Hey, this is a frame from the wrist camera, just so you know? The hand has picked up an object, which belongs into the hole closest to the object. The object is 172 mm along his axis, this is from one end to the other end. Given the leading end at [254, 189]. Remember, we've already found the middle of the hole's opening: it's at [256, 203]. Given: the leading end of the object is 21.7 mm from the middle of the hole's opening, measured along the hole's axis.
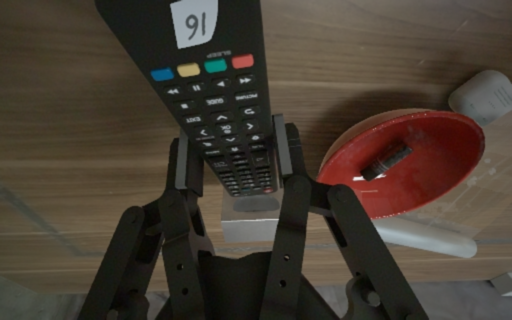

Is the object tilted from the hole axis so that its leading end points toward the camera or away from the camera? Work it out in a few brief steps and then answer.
Leading end at [254, 189]
50 mm back along its center line: [245, 163]
If it were straight, that would be at [253, 149]
The difference has a component of 12.4 px toward the camera
At about 0.91 px/mm, that's 12.4 / 0.91 = 13.6 mm
Its rear end leans asin(13.6 / 50) = 16° that way, so its leading end points away from the camera
Final answer: Away

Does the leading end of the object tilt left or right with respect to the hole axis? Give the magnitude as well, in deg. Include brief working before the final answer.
Leading end at [254, 189]
50 mm back along its center line: [245, 163]
If it were straight, that would be at [253, 149]
The difference has a component of 8.3 px left
At about 1.32 px/mm, that's 8.3 / 1.32 = 6.3 mm
Its rear end leans asin(6.3 / 50) = 7° that way, so its leading end points right
Final answer: Right, 7 degrees
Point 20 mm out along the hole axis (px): [256, 190]
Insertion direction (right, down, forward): [0.00, 0.72, 0.70]
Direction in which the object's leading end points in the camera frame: [0.13, 0.50, 0.86]
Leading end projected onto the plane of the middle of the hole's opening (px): [254, 203]
